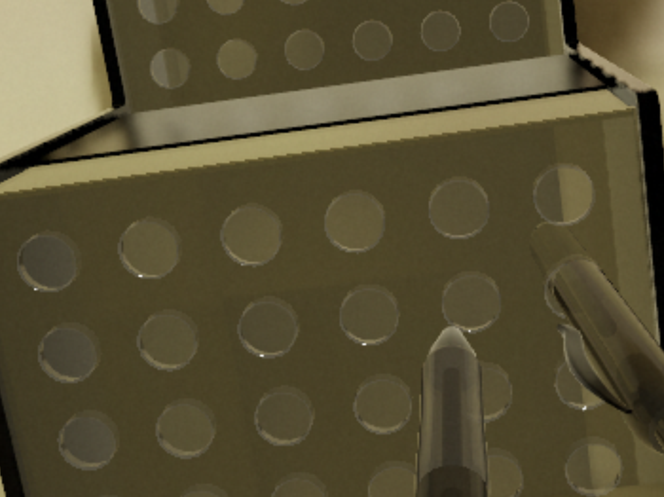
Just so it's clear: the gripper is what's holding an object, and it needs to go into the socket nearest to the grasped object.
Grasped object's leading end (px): x=451, y=333
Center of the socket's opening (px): x=471, y=304
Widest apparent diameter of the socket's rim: 55 px
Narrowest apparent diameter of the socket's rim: 52 px
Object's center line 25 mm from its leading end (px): x=451, y=397
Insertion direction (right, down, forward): [0.02, -0.27, 0.96]
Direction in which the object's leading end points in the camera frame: [0.02, -0.36, 0.93]
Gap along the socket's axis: 16 mm
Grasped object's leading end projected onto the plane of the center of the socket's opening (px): x=451, y=307
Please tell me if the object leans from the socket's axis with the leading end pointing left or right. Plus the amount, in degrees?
1° right
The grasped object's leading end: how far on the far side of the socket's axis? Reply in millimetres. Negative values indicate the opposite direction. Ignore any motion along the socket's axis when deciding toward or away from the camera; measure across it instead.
0
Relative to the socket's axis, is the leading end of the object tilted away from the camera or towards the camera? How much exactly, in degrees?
6° towards
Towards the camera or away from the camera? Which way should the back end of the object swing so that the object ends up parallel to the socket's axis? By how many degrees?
6° towards
